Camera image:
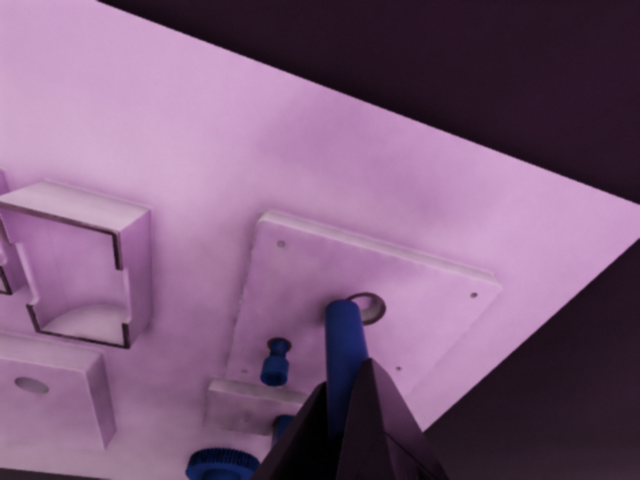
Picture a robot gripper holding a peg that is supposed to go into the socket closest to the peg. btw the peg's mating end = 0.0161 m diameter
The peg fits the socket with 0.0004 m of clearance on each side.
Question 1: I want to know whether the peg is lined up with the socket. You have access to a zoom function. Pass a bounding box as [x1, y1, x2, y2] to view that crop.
[270, 240, 440, 410]
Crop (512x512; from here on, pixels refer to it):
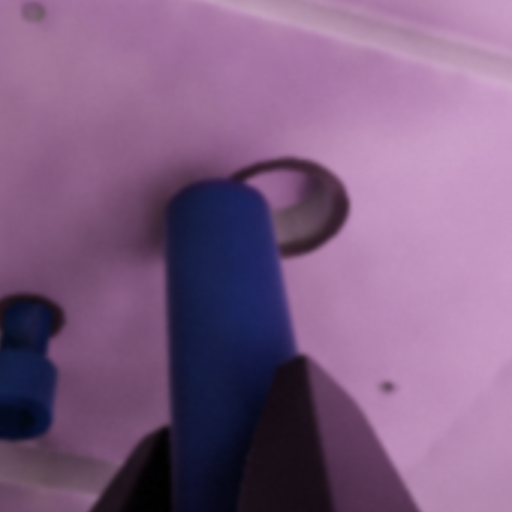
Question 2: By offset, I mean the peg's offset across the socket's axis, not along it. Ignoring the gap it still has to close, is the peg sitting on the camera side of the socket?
Yes
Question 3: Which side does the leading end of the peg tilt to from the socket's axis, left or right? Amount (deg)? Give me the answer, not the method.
Left, 1°
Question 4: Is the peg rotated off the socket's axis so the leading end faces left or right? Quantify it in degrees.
Left, 1°
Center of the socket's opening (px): x=279, y=210
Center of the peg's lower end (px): x=216, y=215
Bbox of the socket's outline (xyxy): [225, 170, 334, 247]
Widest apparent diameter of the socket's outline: 110 px
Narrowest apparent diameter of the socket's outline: 77 px
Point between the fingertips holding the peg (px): x=252, y=407
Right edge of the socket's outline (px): x=334, y=203
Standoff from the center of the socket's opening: 0.0055 m
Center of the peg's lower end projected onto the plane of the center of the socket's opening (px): x=214, y=189
